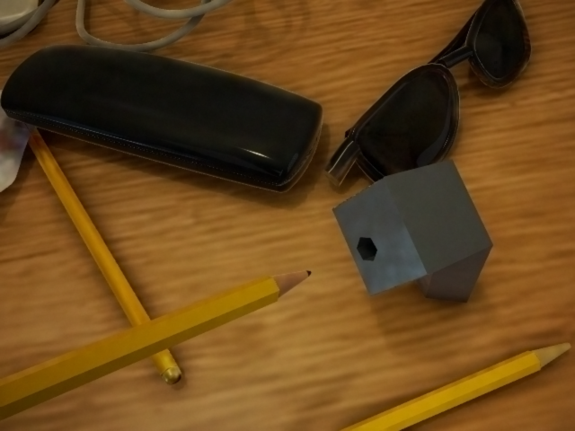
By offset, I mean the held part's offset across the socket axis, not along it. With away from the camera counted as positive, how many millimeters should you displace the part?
1.4 mm
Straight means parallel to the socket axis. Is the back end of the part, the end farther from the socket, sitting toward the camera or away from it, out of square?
Away from it
